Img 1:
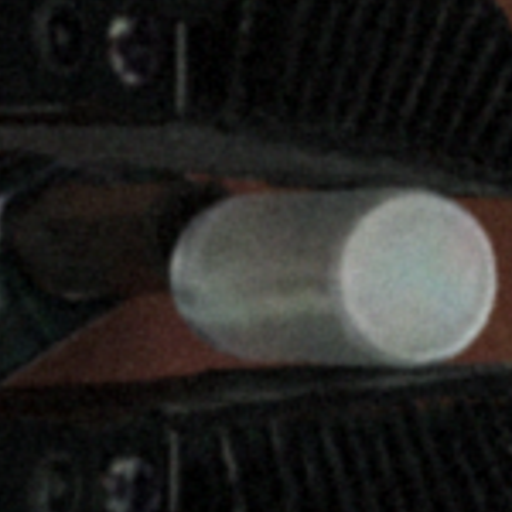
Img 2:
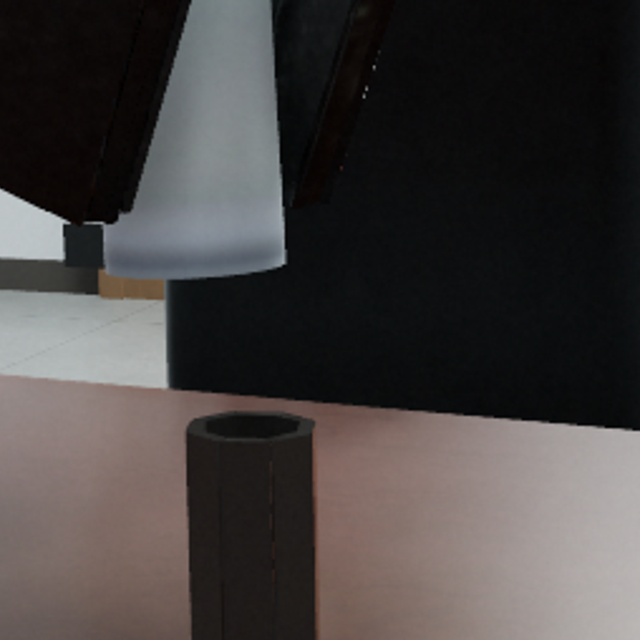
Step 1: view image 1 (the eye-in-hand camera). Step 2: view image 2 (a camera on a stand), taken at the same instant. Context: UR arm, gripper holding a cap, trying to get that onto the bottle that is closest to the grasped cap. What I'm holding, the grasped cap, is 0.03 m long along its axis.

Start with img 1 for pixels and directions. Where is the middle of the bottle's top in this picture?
x=200, y=237

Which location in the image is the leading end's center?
x=257, y=277

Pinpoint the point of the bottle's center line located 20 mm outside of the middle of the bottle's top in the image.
x=305, y=234

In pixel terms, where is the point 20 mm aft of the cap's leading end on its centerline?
x=362, y=277

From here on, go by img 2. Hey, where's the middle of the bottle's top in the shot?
x=250, y=426

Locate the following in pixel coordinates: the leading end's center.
x=195, y=266

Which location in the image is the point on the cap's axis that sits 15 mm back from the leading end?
x=185, y=99

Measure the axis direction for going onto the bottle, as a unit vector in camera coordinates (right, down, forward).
[0.04, 0.99, 0.15]

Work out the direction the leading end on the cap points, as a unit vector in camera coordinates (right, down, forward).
[0.07, 0.99, 0.11]

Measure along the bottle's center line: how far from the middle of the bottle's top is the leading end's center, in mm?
15.0 mm

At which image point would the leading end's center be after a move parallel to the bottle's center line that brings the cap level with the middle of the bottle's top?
x=199, y=428

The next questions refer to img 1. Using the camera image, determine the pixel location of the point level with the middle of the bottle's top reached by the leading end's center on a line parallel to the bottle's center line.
x=179, y=277

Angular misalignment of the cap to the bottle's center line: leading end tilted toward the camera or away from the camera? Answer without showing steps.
away

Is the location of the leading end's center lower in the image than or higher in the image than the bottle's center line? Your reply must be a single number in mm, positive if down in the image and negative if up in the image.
4.1

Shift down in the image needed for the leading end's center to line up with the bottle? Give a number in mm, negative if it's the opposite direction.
-4.1

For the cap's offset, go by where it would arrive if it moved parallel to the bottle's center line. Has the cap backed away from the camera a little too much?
No

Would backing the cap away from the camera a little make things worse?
No
